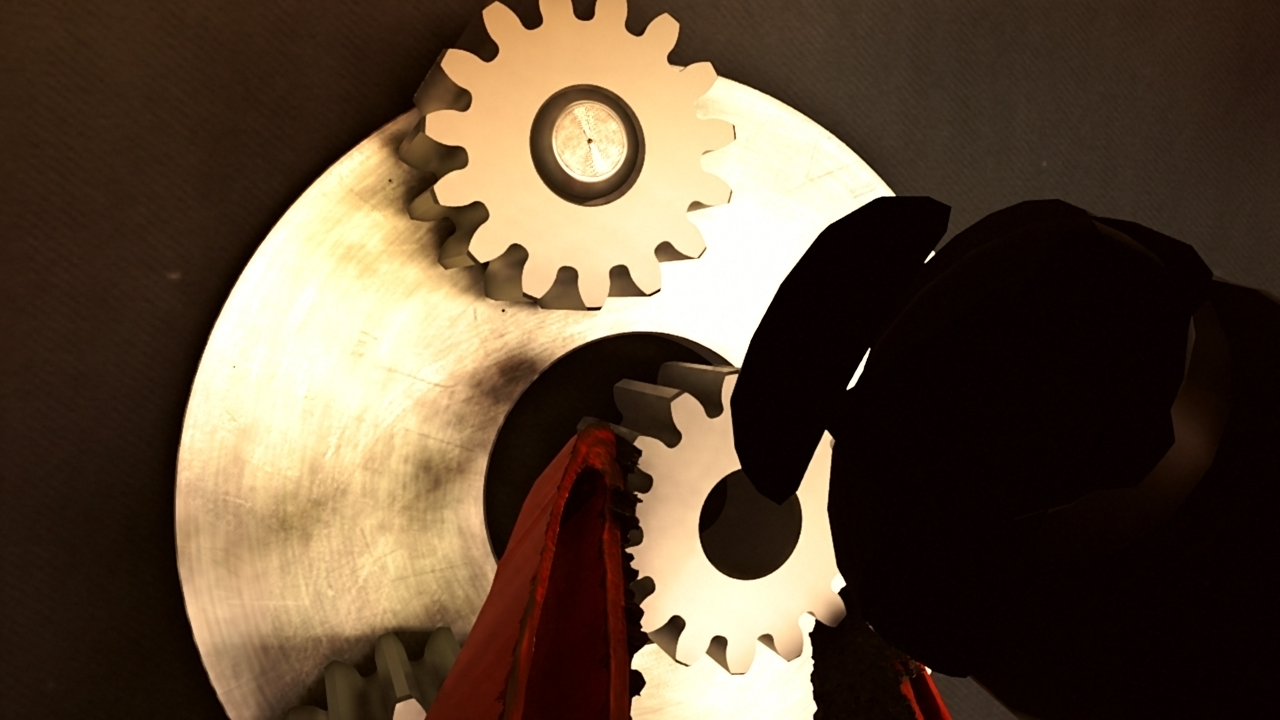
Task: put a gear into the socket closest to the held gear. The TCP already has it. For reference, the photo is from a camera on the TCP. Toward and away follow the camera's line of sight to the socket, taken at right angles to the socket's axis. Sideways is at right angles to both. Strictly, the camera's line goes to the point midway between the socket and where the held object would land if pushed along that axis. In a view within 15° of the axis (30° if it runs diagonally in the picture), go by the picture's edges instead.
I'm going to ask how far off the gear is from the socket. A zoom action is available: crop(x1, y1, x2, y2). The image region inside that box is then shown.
crop(490, 120, 1070, 700)
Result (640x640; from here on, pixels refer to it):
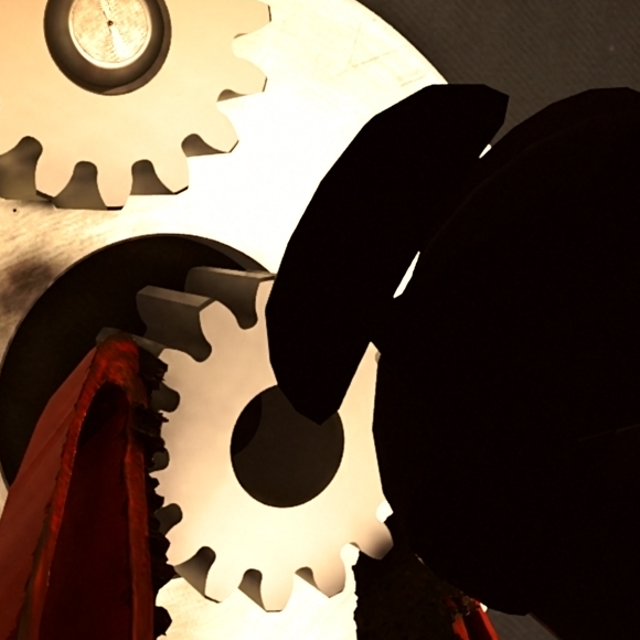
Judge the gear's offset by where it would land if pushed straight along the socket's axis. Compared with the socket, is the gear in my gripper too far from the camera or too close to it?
It's too far from the camera.
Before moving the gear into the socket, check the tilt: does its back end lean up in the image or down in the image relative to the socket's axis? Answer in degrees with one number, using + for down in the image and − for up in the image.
0
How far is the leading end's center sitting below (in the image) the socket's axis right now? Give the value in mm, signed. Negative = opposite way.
-2.8
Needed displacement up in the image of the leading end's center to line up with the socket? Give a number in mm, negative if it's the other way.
-2.8
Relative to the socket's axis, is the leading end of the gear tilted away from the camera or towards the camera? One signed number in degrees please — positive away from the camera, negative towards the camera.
1
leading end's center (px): [213, 410]
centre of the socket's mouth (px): [167, 408]
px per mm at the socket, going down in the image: 6.9
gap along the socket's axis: 2.0 mm
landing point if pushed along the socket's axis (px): [208, 407]
